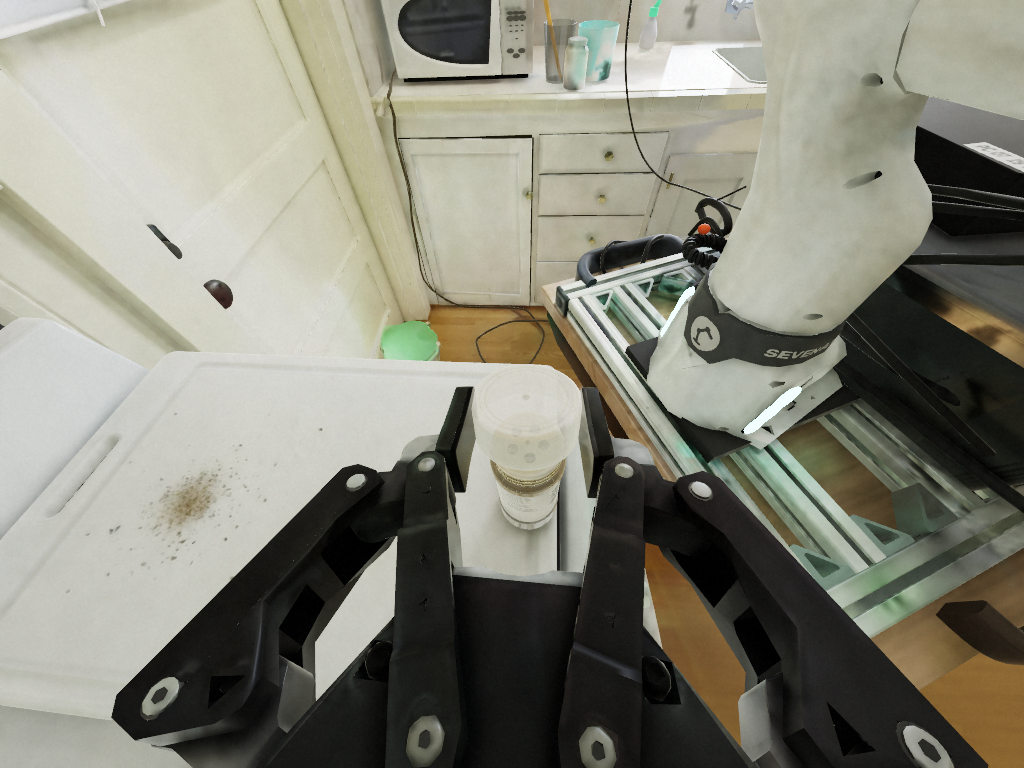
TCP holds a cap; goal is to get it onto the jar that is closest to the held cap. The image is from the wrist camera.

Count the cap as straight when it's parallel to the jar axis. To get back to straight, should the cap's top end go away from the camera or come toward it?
Toward

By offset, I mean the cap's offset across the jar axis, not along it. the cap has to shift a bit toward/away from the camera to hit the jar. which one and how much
away, 12 mm

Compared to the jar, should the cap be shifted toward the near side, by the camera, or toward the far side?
Toward the far side, 12 mm.
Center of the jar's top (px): (527, 442)
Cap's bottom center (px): (526, 427)
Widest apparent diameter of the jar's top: 73 px
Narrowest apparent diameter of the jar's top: 66 px
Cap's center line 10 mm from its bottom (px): (526, 410)
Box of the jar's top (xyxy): [491, 411, 564, 477]
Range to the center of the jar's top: 18.4 cm
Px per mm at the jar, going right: 1.9
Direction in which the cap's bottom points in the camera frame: [0.04, 0.76, 0.64]
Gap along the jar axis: 38 mm
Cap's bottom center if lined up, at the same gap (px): (527, 403)
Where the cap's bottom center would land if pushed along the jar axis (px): (527, 463)
